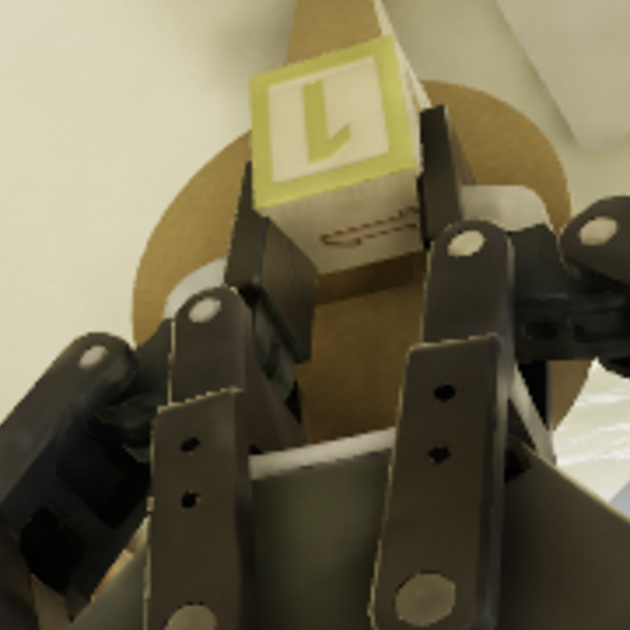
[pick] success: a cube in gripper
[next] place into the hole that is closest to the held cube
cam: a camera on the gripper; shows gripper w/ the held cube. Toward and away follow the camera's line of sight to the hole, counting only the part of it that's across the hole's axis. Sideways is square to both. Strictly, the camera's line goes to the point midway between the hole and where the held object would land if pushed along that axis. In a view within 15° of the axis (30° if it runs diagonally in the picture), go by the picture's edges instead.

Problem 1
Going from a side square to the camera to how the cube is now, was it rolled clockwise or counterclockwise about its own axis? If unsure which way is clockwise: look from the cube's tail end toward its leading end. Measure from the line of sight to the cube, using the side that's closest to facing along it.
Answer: clockwise

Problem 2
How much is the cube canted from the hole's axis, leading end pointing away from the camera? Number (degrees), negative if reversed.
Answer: 10.6

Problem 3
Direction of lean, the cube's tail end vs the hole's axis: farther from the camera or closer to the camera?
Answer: closer

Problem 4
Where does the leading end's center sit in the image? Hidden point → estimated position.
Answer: [381, 195]

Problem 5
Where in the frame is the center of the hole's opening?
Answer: [336, 240]

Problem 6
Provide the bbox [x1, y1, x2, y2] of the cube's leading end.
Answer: [308, 116, 464, 277]

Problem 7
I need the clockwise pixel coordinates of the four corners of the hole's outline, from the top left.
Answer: [269, 201], [402, 166], [414, 283], [264, 317]

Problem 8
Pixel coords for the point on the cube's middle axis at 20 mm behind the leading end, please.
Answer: [347, 144]

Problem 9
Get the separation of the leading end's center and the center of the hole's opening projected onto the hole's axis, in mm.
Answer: 8.7

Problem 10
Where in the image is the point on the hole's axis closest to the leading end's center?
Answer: [321, 215]

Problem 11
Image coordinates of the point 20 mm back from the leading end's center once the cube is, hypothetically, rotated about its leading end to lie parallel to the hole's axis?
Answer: [346, 129]

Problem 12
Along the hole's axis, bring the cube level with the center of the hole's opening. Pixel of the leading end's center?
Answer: [395, 220]

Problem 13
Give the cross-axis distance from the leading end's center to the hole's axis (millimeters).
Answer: 13.1
